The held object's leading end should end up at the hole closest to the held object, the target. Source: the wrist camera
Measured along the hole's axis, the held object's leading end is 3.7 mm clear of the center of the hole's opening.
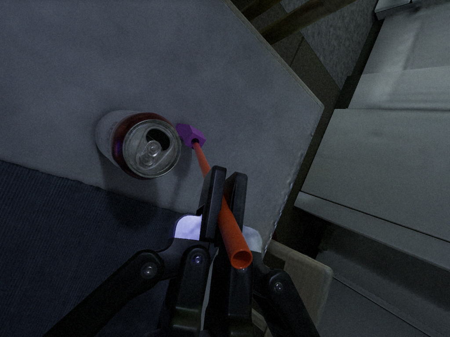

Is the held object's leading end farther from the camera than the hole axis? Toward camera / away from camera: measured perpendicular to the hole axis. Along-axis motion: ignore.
Yes
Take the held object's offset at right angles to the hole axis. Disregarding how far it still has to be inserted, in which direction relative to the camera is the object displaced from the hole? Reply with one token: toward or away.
away
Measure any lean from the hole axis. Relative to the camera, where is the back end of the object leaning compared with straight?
Toward the camera
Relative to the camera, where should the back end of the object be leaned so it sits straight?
Away from the camera
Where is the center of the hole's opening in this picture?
(195, 142)
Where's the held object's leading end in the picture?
(196, 145)
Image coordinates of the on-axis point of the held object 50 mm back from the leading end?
(199, 153)
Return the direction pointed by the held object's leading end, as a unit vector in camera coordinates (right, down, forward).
[-0.19, -0.27, 0.95]
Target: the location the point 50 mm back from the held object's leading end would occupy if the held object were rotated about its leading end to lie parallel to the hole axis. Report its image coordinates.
(203, 162)
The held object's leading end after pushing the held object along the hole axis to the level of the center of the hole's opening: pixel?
(195, 144)
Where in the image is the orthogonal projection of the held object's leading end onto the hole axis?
(195, 143)
